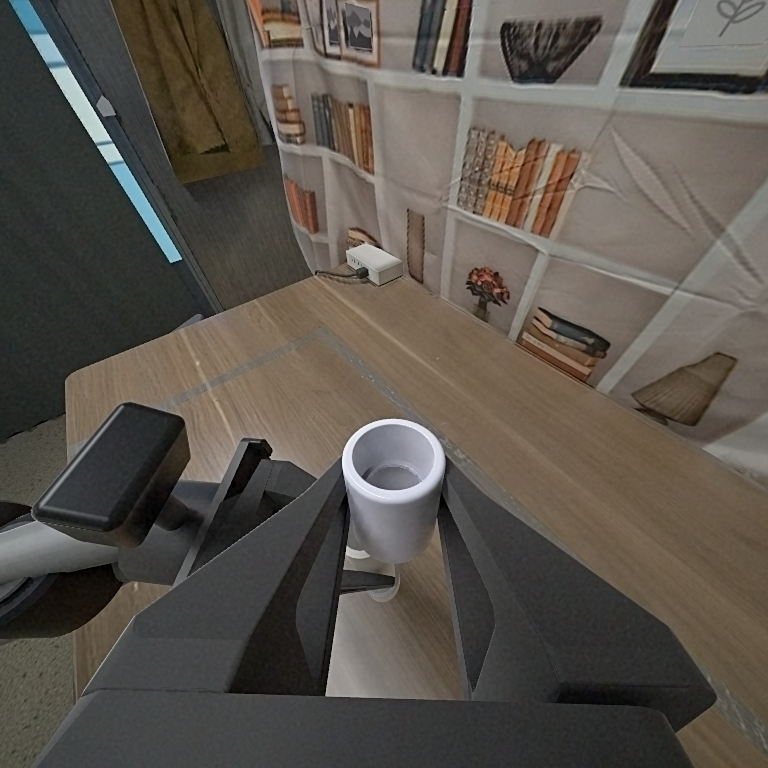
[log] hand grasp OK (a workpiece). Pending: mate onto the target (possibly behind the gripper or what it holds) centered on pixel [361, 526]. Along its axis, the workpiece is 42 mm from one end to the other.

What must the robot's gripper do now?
Tilt the workpiece's top 12° toward the bottom of the picture, pivoting on its leading end. Move the workpiece 15 mm left and 2 mm toward the top of the picture. Then push it straight on.
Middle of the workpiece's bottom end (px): (393, 519)
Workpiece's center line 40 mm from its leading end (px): (393, 457)
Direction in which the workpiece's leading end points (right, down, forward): [0.02, 0.79, 0.61]
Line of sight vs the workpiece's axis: 27°
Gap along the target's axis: 17 mm
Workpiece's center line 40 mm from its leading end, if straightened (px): (390, 481)
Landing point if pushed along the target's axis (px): (394, 530)
